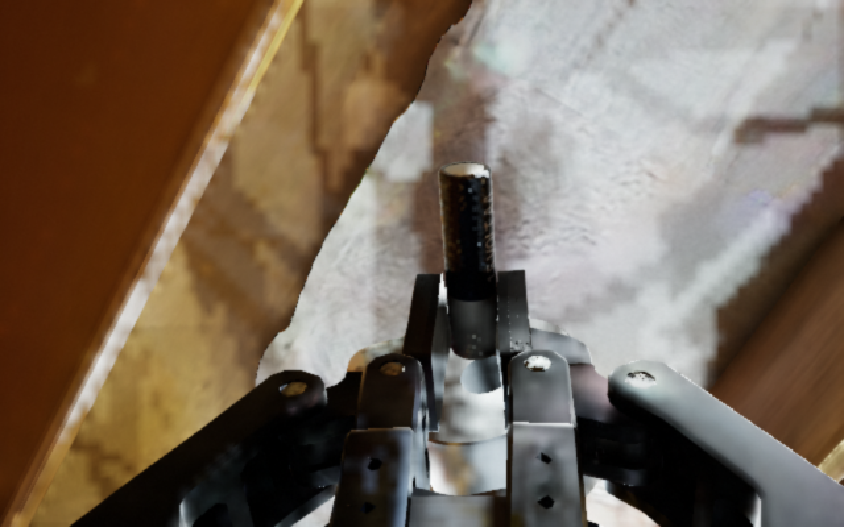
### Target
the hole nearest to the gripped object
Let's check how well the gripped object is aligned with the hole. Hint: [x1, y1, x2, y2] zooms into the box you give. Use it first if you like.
[320, 100, 680, 460]
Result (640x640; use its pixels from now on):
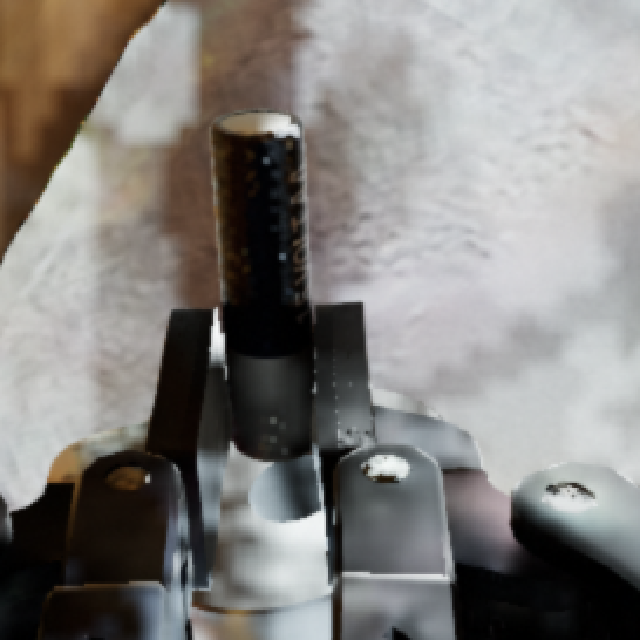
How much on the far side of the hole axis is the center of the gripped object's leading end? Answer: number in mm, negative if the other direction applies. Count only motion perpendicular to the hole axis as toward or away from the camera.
0
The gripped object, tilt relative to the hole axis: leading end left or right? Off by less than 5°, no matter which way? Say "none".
Left
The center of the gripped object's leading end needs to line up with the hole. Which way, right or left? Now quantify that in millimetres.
0 mm
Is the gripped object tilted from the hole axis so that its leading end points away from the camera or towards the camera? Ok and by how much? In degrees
2.6° towards
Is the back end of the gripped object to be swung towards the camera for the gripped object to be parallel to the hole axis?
Yes
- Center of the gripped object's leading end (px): x=275, y=446
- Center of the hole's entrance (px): x=293, y=487
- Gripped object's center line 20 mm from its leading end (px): x=267, y=323
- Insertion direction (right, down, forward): [0.33, 0.83, 0.44]
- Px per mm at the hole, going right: 6.7
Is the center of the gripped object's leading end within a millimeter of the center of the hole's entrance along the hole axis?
No
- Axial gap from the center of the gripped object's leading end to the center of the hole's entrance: 8 mm
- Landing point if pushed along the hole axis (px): x=290, y=488
